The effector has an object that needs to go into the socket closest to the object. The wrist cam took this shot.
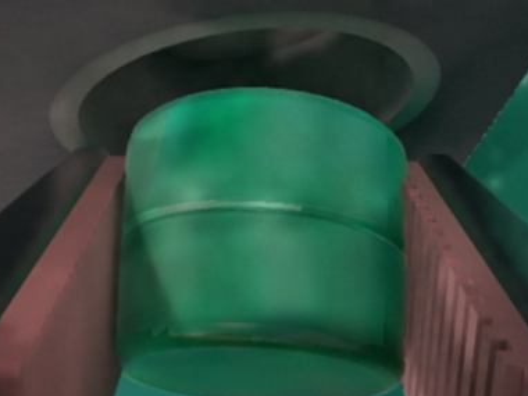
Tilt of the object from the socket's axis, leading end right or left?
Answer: Right
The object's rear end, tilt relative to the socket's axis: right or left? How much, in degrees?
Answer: Left, 10 deg
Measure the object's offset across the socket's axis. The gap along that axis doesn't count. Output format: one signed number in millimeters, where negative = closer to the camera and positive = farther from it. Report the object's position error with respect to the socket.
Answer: 2.8
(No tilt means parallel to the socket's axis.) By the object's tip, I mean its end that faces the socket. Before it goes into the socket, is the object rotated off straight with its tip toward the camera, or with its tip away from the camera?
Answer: It's rotated with its tip away from the camera.
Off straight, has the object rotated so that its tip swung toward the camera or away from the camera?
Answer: Away from the camera
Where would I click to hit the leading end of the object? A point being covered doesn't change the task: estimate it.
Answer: (268, 152)
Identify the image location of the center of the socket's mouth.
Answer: (247, 111)
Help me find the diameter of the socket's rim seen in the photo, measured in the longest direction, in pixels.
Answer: 339 px
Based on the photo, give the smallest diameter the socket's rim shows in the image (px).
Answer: 138 px
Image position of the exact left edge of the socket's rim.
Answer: (81, 133)
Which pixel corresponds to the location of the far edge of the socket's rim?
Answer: (256, 169)
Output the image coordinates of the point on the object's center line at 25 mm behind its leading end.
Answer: (254, 365)
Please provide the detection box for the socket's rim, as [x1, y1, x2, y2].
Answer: [77, 28, 414, 172]
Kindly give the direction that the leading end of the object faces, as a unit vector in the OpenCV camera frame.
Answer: [0.06, -0.96, 0.26]
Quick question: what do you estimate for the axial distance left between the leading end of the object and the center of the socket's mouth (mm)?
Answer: 4.1 mm
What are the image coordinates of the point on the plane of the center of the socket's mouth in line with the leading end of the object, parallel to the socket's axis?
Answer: (263, 119)
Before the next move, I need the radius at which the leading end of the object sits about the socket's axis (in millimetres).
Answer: 3.2 mm
